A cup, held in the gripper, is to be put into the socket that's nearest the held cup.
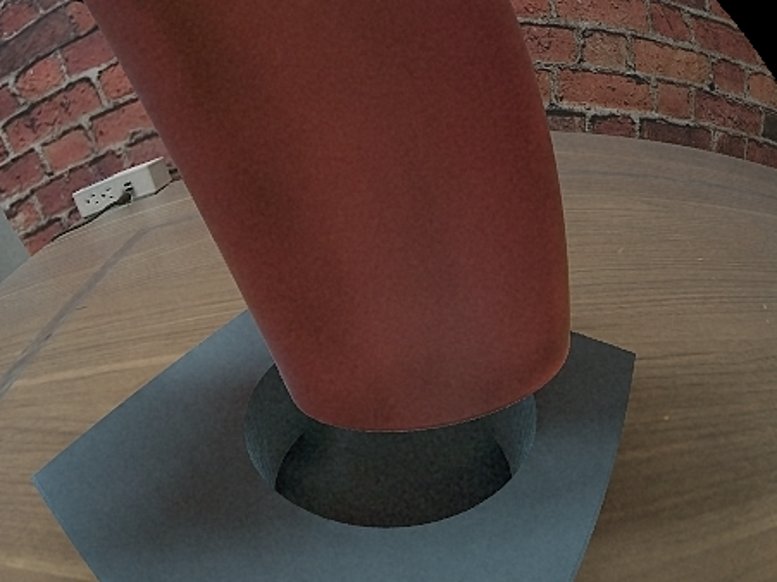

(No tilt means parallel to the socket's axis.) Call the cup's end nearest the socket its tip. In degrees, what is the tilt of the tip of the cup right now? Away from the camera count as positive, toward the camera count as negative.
-13.7°
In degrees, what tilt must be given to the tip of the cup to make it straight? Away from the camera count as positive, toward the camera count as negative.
+13.7°
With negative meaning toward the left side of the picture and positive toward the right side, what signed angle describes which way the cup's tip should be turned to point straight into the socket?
-9.7°
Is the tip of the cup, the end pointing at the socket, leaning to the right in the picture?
Yes
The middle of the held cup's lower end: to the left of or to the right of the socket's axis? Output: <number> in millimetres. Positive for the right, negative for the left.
+7.5
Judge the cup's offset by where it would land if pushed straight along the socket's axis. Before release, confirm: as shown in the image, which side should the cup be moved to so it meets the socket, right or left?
Left
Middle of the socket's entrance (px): (388, 397)
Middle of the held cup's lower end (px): (427, 351)
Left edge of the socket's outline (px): (248, 401)
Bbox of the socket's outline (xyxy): [244, 317, 536, 527]
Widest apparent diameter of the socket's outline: 292 px
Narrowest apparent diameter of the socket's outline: 209 px
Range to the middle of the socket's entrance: 8.3 cm
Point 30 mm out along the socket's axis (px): (372, 249)
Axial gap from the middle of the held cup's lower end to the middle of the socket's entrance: 9.5 mm
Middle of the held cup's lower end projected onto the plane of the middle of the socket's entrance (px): (427, 392)
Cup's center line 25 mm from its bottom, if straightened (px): (418, 215)
